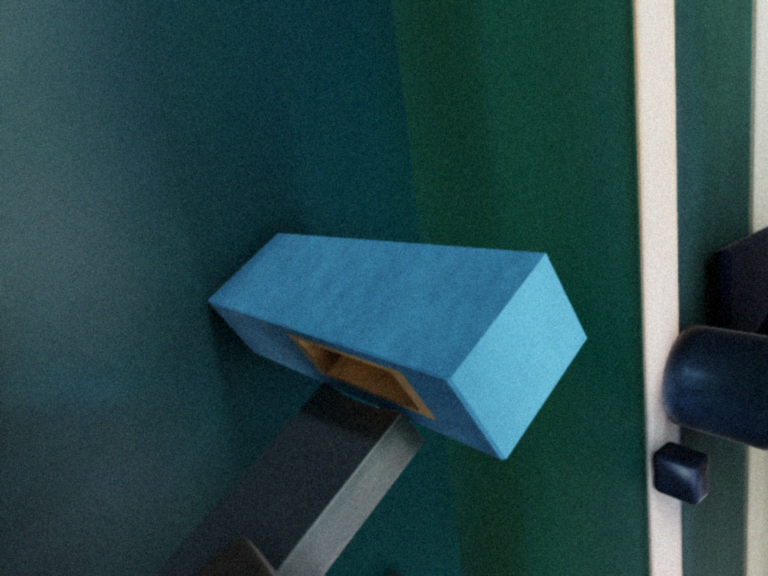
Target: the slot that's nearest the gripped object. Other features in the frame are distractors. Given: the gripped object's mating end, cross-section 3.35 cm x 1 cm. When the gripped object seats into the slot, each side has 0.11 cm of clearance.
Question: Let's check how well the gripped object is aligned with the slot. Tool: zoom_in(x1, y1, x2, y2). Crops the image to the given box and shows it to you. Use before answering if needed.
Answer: zoom_in(240, 250, 530, 540)
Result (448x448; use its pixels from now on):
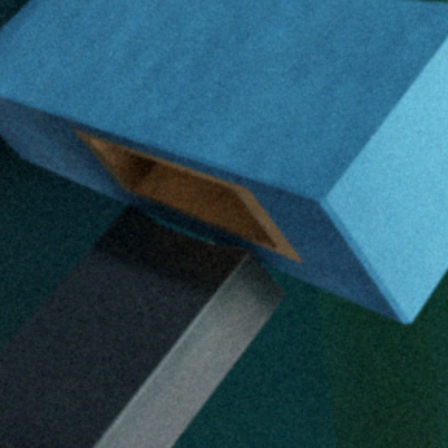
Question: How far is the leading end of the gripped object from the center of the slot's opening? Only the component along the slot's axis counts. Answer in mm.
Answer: 1.1 mm
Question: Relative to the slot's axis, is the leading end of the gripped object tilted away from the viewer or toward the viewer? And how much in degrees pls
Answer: toward, 1°
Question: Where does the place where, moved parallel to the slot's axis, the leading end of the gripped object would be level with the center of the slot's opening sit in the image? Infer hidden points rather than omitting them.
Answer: (207, 238)
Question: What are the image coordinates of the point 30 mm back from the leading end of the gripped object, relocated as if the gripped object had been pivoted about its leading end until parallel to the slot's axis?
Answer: (69, 409)
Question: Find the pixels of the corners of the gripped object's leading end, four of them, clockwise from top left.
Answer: (129, 201), (251, 250), (288, 295), (163, 239)
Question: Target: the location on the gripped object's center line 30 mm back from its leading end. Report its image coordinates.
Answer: (68, 408)
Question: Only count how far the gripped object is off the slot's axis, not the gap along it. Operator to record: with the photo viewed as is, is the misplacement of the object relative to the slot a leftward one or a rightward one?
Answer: Rightward
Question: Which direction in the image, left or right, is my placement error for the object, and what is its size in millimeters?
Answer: Right, 8.2 mm
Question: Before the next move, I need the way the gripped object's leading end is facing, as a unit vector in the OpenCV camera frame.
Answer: [0.62, -0.69, 0.37]
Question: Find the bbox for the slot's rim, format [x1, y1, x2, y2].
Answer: [89, 138, 278, 249]
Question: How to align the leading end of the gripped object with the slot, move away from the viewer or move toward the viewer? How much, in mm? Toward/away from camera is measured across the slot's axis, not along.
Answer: toward, 10.3 mm
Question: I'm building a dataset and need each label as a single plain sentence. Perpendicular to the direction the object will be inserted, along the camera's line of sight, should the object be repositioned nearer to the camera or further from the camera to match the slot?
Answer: It should be repositioned nearer to the camera.
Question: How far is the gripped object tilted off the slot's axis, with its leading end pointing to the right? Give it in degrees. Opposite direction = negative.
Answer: 0
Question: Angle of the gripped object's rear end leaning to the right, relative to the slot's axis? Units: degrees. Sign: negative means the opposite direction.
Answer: 0
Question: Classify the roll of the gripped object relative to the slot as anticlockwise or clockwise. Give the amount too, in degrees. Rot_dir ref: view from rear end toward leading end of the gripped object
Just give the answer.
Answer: anticlockwise, 4°
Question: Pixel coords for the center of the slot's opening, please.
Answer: (176, 189)
